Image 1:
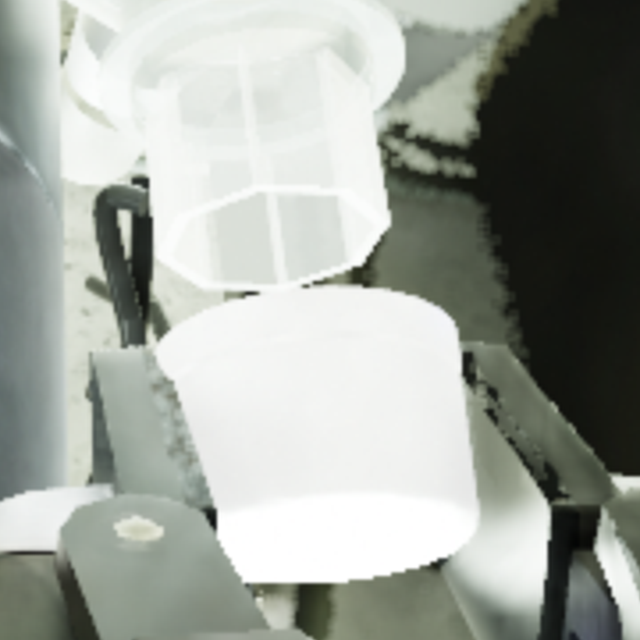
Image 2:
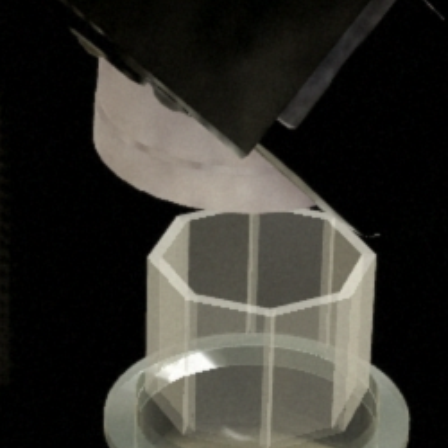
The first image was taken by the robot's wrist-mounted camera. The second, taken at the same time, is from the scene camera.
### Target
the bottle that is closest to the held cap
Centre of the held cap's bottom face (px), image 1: (303, 348)
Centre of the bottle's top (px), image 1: (271, 241)
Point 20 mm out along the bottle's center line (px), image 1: (295, 421)
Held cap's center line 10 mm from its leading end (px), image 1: (313, 445)
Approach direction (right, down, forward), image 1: [-0.05, -0.89, 0.46]
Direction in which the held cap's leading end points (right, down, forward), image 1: [-0.02, -0.90, 0.43]
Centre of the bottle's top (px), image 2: (262, 255)
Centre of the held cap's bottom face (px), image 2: (236, 143)
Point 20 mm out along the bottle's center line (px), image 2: (268, 85)
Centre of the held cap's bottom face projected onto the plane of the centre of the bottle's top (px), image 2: (233, 258)
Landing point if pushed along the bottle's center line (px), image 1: (286, 226)

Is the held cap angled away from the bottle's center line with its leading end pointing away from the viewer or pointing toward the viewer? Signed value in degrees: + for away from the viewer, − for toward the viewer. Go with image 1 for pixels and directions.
-1.3

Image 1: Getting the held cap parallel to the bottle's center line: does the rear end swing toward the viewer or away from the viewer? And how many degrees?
1.3° toward

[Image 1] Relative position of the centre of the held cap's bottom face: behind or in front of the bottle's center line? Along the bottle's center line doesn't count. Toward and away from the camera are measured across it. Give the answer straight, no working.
In front

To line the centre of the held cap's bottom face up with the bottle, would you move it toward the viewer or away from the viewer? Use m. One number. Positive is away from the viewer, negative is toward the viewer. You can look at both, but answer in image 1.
+0.0027

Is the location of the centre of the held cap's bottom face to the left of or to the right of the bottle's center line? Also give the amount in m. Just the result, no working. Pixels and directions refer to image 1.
0.0017 m right

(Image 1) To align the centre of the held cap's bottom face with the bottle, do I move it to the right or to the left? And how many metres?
0.0017 m left

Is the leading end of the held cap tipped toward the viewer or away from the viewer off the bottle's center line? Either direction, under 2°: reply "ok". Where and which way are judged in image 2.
ok

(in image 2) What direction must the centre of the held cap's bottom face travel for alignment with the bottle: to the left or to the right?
Right

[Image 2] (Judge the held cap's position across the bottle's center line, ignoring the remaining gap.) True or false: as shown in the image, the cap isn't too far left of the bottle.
False

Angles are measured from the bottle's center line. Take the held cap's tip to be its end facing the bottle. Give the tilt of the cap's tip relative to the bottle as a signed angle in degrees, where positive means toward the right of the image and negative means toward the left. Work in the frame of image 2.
-2.0°

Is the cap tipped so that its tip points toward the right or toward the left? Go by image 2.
Its tip points toward the left.
